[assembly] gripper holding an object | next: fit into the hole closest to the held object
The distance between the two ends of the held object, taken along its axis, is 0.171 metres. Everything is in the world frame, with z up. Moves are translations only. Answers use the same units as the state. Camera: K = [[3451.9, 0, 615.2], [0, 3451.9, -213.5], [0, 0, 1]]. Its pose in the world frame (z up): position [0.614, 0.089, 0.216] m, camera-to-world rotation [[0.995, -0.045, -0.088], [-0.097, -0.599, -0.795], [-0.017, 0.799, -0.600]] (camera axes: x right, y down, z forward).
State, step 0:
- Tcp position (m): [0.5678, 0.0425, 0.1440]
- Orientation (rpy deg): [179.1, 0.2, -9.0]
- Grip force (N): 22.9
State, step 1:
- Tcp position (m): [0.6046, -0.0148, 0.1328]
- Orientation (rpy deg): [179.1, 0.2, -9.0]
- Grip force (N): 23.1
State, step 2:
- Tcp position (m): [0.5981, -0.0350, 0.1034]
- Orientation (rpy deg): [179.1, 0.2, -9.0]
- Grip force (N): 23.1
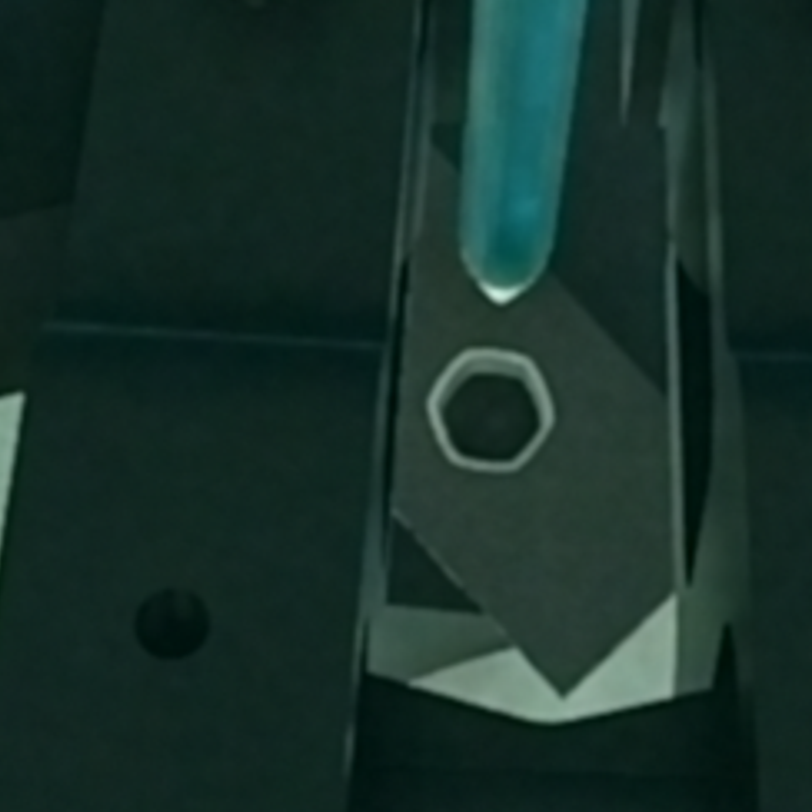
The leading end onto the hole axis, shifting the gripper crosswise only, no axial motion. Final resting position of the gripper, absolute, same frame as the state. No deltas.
[0.5972, -0.0386, 0.1116]

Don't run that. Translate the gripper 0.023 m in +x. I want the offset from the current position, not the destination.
[0.0230, 0.0000, 0.0000]

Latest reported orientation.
[179.1, 0.2, -9.0]

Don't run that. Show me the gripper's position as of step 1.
[0.6046, -0.0148, 0.1328]
